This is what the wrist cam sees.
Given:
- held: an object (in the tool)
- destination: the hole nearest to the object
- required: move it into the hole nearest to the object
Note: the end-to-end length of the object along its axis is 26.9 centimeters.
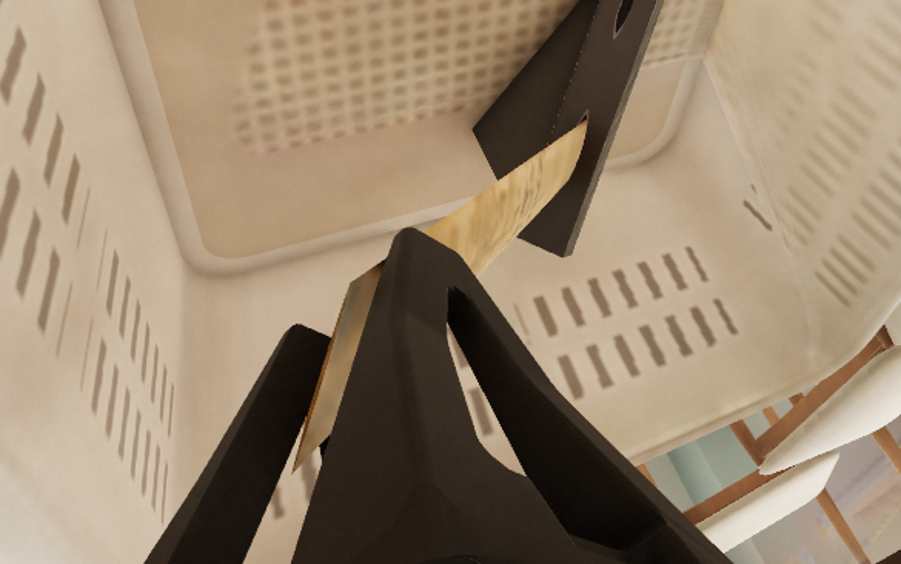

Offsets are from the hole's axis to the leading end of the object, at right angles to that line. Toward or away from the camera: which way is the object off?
Toward the camera
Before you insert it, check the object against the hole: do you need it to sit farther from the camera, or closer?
Farther
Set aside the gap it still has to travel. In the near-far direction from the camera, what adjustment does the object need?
Move it farther from the camera.
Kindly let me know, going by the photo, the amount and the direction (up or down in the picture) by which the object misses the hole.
Down, 2 mm
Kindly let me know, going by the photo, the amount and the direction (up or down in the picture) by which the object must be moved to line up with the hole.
Up, 2 mm
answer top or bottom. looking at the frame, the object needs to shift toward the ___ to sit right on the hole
top
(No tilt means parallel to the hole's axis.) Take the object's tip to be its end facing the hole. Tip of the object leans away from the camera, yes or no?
Yes
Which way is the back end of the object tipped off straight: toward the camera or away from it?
The back end is tipped toward the camera.
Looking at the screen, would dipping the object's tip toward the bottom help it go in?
Yes
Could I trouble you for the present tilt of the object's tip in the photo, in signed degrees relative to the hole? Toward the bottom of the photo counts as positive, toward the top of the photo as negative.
-9°
